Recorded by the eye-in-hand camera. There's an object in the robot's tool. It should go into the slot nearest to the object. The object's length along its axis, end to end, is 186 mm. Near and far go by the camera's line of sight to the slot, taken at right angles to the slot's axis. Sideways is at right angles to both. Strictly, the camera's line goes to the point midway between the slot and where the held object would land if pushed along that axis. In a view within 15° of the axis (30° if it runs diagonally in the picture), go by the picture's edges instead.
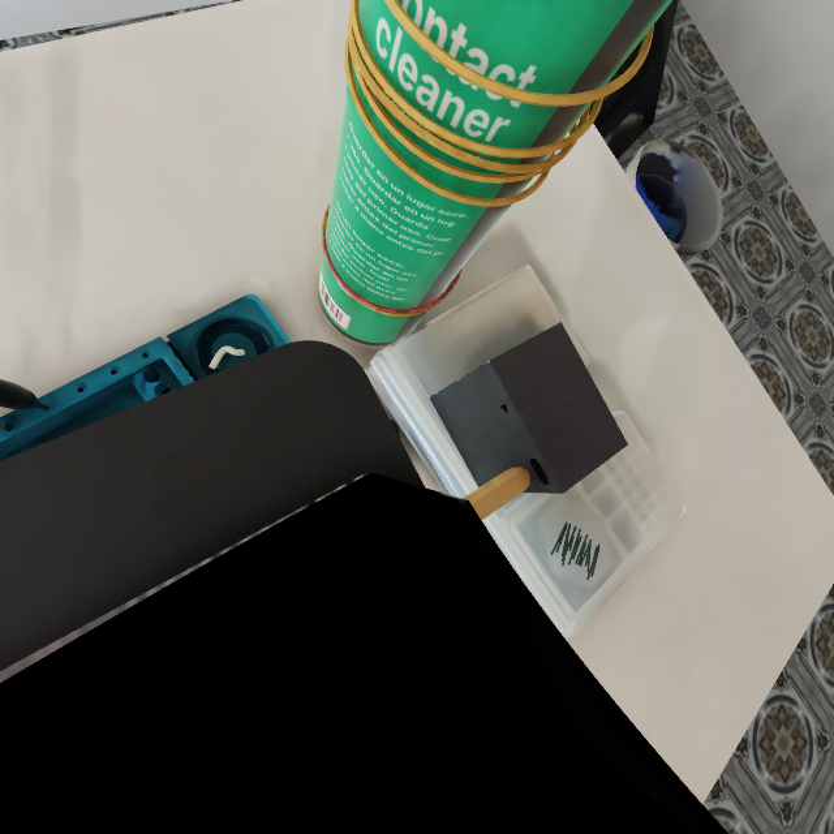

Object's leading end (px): (527, 473)
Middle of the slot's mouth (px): (539, 471)
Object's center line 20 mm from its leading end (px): (487, 499)
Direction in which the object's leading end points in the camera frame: [0.83, -0.43, 0.35]
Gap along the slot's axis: 3.1 mm
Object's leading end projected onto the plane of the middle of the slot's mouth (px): (533, 469)
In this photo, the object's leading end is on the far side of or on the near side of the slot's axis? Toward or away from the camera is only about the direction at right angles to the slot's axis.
Far side
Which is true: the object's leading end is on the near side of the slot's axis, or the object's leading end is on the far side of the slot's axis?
Far side
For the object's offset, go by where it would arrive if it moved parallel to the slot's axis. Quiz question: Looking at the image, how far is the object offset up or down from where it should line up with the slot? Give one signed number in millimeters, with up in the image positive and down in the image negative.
+2.2 mm
